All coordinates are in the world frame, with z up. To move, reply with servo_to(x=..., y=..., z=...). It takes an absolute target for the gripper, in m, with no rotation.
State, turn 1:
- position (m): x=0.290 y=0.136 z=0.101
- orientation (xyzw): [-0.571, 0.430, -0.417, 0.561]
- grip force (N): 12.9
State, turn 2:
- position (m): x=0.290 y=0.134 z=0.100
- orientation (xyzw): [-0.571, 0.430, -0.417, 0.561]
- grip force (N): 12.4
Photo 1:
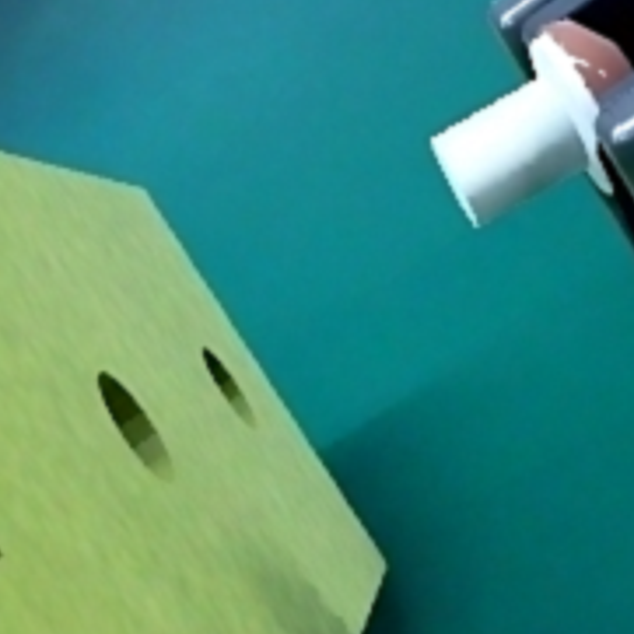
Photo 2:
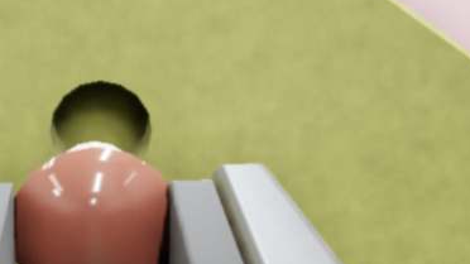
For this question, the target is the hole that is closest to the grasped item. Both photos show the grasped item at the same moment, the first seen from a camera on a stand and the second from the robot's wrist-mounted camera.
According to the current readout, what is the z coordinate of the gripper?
0.100
